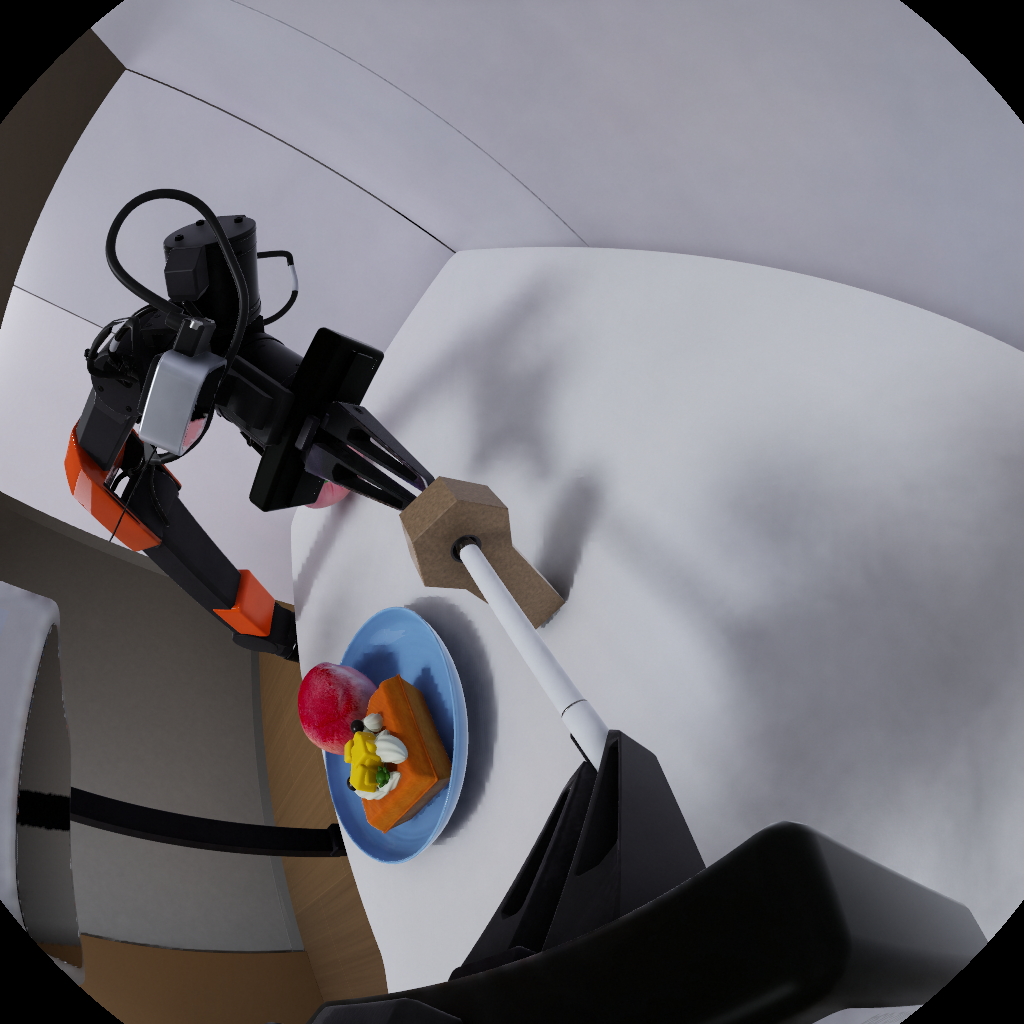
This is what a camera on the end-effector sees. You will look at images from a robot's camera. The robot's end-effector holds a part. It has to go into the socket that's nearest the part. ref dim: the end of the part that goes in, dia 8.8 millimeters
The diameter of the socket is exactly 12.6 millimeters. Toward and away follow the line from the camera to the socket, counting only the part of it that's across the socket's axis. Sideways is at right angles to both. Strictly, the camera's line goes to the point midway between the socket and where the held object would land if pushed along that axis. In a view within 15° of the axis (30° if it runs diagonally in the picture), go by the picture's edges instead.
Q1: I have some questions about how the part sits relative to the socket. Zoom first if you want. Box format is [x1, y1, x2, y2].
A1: [380, 470, 490, 580]
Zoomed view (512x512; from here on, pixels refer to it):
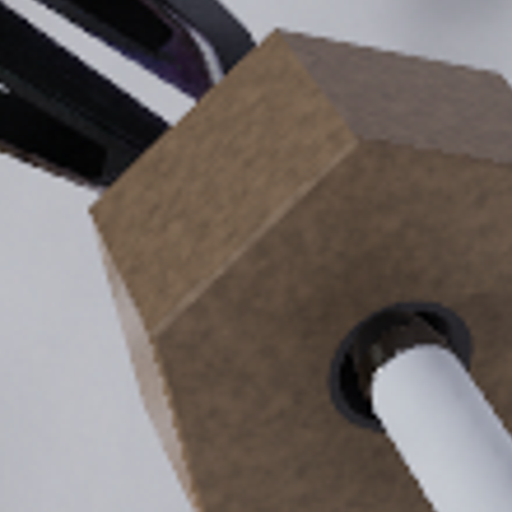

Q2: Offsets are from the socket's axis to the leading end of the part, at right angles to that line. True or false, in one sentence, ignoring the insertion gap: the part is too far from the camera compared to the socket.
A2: False, it is not too far from the camera.

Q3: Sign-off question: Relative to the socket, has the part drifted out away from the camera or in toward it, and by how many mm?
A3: In toward the camera, 7.8 mm

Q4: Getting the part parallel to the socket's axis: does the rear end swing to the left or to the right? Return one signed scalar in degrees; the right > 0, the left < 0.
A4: 1
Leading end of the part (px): (381, 330)
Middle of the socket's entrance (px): (401, 367)
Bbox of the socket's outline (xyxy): [339, 310, 462, 422]
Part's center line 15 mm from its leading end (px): (442, 425)
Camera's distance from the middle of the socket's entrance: 19.7 cm
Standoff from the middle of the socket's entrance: 0.34 cm
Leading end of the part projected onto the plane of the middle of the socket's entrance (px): (368, 311)
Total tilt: 1°
